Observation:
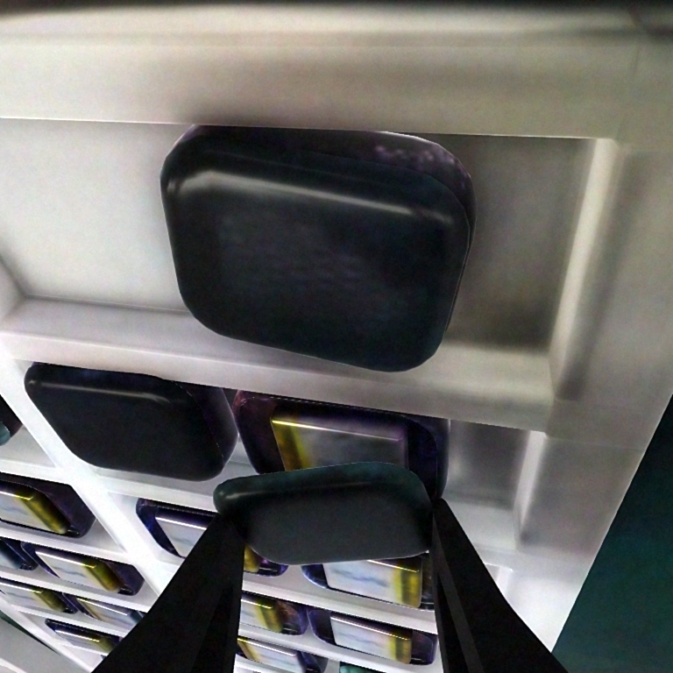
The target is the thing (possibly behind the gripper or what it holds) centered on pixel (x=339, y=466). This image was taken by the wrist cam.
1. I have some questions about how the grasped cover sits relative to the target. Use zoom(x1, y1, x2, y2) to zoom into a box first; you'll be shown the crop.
zoom(140, 340, 470, 670)
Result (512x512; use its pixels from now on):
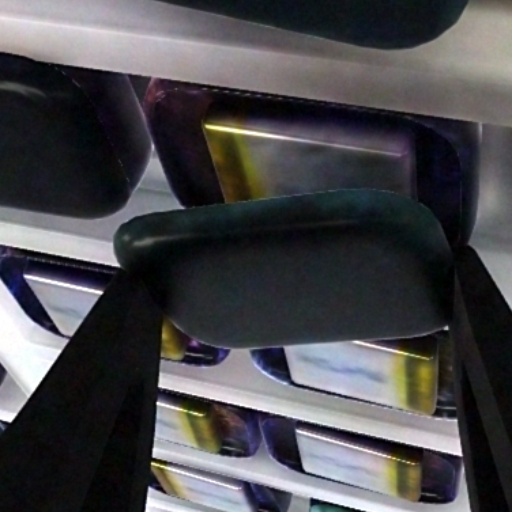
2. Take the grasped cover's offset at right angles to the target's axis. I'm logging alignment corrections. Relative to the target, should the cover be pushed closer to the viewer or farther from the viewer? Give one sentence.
It should be pushed closer to the viewer.
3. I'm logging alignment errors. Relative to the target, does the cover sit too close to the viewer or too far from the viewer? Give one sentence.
It sits too far from the viewer.
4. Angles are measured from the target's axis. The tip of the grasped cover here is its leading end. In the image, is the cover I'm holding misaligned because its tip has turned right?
No
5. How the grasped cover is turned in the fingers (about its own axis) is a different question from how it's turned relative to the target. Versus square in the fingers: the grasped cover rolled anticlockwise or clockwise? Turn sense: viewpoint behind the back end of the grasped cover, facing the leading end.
Anticlockwise
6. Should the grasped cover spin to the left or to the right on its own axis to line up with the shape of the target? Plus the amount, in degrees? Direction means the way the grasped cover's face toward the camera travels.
Right, 12 degrees
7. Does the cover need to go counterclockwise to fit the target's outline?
No
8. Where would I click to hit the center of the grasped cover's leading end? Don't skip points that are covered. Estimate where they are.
[293, 270]
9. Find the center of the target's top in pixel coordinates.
[310, 196]
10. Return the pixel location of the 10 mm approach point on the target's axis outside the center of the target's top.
[292, 258]
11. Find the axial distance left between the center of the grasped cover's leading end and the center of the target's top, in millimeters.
7.4 mm
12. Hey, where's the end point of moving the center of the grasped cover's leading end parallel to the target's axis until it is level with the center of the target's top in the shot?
[305, 226]
